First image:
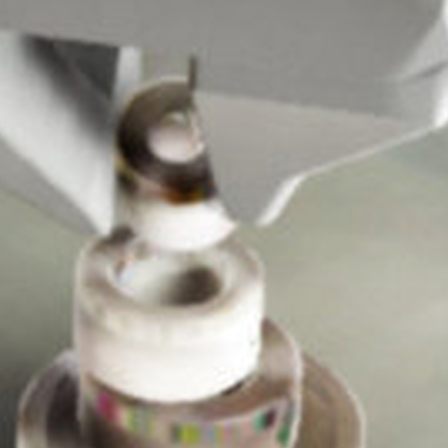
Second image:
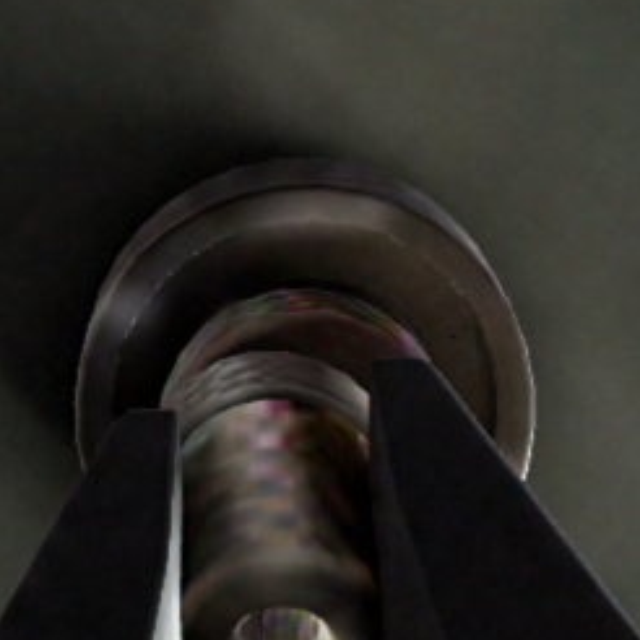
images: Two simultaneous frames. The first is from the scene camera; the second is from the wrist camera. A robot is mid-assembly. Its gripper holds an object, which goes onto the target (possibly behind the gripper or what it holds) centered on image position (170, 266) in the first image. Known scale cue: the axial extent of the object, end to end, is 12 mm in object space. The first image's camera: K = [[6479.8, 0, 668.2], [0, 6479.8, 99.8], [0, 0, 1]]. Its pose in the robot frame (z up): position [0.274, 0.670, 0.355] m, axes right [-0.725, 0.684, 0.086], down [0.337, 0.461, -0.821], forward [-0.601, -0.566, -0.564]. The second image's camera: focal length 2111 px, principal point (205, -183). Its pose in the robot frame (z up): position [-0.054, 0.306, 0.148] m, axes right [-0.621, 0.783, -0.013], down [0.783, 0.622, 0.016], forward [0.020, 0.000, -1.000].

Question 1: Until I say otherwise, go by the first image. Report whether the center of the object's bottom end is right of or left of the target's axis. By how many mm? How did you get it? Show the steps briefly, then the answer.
Leading end at (183, 196), target at (170, 266)
Gap along the axis ≈ 4.0 mm
Pushed straight on, it lands at (181, 234)
Its miss has a component of 9.0 px right
Scale that way ≈ 11.73 px/mm
Offset = 9.0 / 11.73 = 0.8 mm
So: Right, 0.8 mm
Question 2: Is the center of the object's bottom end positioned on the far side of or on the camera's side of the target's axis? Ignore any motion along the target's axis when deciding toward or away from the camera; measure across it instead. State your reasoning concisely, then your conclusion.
The first image: leading end at (183, 196), target at (170, 266)
The second image: leading end at (275, 468), target at (274, 527)
Let g be the gap along the axis, d the offset away from the first image's camera, and s the offset to the right in the first image
s ≈ 0.8 mm
In the first image it looks 6.0 mm out along the axis: 0.81 g + 0.59 d = 6.0
In the second image it looks -3.1 mm out along the axis: 0.33 g - 0.94 d - 0.11 s = -3.1
Solving: g = 4.0 mm, d = 4.6 mm
So: Far side
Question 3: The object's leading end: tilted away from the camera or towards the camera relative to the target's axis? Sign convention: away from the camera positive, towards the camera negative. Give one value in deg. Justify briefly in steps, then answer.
If it were straight, the object would be seen about 54° from end-on
It's seen about 29° from end-on
Its rear end leans 54 - 29 = 25° towards the camera, so its leading end points away from the camera
So: +25
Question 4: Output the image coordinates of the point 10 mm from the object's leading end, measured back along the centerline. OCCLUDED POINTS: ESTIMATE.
(179, 139)
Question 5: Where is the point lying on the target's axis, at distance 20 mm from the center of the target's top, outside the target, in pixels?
(180, 73)
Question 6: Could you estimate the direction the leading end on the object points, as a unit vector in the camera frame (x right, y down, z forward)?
[-0.03, 0.49, 0.87]
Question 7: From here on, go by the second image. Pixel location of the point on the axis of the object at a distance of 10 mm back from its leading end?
(282, 612)
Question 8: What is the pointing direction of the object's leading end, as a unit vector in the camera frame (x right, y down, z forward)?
[-0.01, -0.45, 0.89]
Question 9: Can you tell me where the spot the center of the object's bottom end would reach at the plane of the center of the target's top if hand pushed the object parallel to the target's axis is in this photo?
(273, 445)
